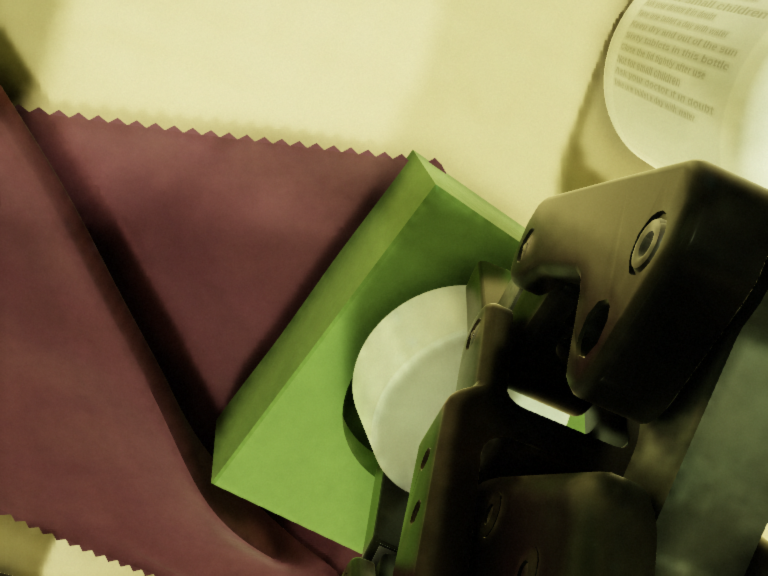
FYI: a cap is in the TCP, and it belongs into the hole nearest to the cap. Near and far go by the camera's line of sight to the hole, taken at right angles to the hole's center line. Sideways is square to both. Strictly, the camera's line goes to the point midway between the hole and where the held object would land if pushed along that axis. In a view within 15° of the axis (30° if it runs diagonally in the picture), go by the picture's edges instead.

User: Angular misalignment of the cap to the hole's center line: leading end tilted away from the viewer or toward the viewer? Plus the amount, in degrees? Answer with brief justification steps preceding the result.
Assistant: Leading end at (448, 372)
10 mm back along its center line: (462, 397)
If it were straight, that would be at (457, 396)
The difference has a component of 3.3 px away from the viewer
At about 3.89 px/mm, that's 3.3 / 3.89 = 0.8 mm
Its tail end leans asin(0.8 / 10) = 5° that way, so its leading end points toward the viewer
Answer: Toward, 5 degrees
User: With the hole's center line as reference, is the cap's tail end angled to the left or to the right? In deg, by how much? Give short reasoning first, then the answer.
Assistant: Leading end at (448, 372)
10 mm back along its center line: (462, 397)
If it were straight, that would be at (457, 396)
The difference has a component of 4.1 px to the right
At about 4.66 px/mm, that's 4.1 / 4.66 = 0.9 mm
Its tail end leans asin(0.9 / 10) = 5° that way, so its leading end points to the left
Answer: Right, 5 degrees
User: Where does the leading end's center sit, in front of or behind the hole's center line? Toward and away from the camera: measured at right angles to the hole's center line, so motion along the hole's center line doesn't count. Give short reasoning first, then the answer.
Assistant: Leading end at (448, 372), hole at (444, 410)
Gap along the axis ≈ 3.0 mm
Pushed straight in, it lands at (445, 366)
Its miss has a component of 41.0 px toward the viewer
Scale that way ≈ 3.63 px/mm
Offset = 41.0 / 3.63 = 11.3 mm
Answer: In front
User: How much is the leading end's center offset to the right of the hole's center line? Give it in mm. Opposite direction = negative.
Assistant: +3.9
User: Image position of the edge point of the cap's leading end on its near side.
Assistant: (418, 294)
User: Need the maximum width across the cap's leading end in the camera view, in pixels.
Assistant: 197 px
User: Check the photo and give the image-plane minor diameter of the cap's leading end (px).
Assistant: 156 px
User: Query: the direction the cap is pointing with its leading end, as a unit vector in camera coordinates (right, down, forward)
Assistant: [-0.25, -0.44, 0.86]
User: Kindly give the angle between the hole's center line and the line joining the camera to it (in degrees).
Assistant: 35 degrees
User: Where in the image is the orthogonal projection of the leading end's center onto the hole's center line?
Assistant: (447, 417)
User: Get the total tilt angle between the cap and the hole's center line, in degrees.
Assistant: 7 degrees
